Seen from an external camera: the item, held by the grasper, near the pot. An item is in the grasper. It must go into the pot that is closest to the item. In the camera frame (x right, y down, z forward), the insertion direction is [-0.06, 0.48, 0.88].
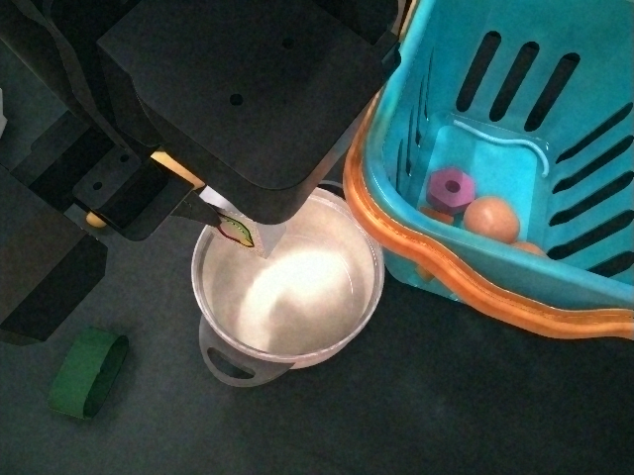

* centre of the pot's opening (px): (289, 261)
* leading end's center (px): (250, 234)
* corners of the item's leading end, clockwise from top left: (234, 210), (286, 231), (267, 260), (214, 236)
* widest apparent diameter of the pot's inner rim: 189 px
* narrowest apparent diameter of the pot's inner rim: 170 px
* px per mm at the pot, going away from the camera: 1.5
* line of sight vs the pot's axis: 25.4 degrees
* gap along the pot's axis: 15.1 mm
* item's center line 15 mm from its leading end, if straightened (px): (248, 220)
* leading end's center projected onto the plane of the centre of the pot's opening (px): (252, 246)
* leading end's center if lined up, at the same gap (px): (289, 250)

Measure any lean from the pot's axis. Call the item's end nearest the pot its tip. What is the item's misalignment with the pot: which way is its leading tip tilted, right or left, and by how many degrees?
Right, 6.9 degrees

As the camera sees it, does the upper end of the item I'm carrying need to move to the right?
Yes

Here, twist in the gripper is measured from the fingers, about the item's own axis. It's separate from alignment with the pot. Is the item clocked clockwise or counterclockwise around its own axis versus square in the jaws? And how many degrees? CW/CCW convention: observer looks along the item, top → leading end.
counterclockwise, 9.4 degrees

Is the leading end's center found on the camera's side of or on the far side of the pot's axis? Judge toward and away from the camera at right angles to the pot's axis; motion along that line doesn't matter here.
far side

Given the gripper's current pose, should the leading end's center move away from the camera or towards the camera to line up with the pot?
towards
